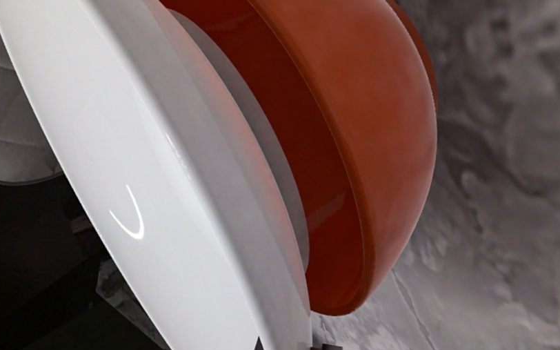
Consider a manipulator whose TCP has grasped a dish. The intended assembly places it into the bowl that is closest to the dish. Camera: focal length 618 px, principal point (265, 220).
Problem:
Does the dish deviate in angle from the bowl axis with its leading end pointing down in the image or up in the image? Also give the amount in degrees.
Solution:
down, 1°
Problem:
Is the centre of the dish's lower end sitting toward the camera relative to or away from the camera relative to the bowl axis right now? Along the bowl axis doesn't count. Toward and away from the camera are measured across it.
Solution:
away
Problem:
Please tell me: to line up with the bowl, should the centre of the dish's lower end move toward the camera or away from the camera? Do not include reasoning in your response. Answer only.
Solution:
toward
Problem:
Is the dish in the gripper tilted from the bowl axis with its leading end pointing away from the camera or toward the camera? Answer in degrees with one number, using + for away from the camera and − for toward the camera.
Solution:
0
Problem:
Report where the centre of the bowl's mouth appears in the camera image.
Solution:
(232, 146)
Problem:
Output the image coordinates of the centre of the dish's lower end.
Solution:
(216, 156)
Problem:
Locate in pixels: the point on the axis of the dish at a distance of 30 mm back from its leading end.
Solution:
(125, 204)
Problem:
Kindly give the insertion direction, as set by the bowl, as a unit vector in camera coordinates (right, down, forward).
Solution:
[0.80, -0.49, 0.34]
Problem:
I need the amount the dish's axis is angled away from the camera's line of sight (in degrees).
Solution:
71°
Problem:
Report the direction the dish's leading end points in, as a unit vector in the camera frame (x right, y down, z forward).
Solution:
[0.81, -0.48, 0.34]
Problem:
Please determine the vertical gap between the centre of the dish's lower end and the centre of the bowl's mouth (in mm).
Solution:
4.0 mm
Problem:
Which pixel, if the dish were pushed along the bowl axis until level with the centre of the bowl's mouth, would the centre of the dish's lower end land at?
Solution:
(227, 150)
